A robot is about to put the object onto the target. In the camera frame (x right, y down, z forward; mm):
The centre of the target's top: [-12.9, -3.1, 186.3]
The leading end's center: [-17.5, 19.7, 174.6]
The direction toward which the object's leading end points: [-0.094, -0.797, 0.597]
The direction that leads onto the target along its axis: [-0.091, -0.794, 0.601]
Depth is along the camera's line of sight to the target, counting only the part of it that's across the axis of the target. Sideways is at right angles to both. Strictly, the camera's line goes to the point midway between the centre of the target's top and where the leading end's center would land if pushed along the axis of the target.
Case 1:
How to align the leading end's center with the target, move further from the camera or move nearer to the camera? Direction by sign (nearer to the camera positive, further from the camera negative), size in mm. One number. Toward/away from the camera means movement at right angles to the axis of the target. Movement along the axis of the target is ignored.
+4.7
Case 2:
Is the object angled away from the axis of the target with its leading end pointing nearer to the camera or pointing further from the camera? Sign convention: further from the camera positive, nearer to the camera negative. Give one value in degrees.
0
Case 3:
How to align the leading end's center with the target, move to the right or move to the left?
Right
